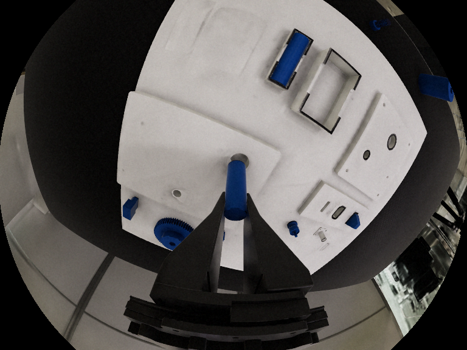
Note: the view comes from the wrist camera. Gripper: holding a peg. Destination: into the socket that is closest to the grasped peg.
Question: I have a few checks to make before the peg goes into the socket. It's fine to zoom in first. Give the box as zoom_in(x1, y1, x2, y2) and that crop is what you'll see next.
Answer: zoom_in(200, 120, 300, 220)
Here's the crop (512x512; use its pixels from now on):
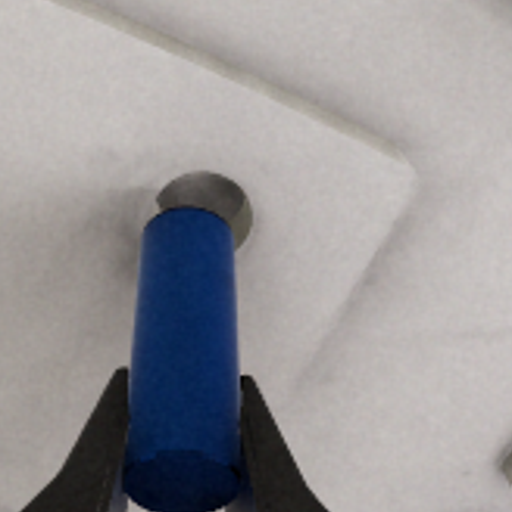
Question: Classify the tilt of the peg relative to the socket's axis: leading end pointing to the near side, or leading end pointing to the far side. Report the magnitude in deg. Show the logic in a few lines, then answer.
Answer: If it were straight, the peg would be seen about 26° from end-on
It's seen about 40° from end-on
Its back end leans 40 - 26 = 14° to the far side, so its leading end points to the near side
Answer: 14° to the near side
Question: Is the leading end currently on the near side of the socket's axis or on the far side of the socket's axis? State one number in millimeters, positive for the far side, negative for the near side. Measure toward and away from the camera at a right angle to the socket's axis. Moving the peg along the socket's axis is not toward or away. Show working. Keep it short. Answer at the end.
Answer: Leading end at (187, 241), socket at (202, 218)
Gap along the axis ≈ 4.2 mm
Pushed straight in, it lands at (187, 230)
Its miss has a component of 11.8 px to the far side
Scale that way ≈ 5.23 px/mm
Offset = 11.8 / 5.23 = 2.3 mm
Answer: 2.3
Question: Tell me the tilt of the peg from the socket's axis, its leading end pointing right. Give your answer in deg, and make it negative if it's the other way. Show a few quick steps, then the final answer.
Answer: Leading end at (187, 241)
30 mm back along its center line: (184, 375)
If it were straight, that would be at (187, 335)
The difference has a component of 4.7 px left
At about 7.14 px/mm, that's 4.7 / 7.14 = 0.7 mm
Its back end leans asin(0.7 / 30) = 1° that way, so its leading end points right
Answer: 1
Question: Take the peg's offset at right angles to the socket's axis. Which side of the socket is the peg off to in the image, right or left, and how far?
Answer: Left, 2.6 mm
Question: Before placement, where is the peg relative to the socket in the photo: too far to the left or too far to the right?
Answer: It's too far to the left.
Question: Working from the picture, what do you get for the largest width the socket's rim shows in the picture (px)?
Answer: 100
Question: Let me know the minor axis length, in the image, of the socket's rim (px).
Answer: 90
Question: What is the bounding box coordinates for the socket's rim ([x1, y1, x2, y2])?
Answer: [152, 172, 251, 262]
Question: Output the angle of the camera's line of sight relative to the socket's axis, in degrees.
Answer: 24
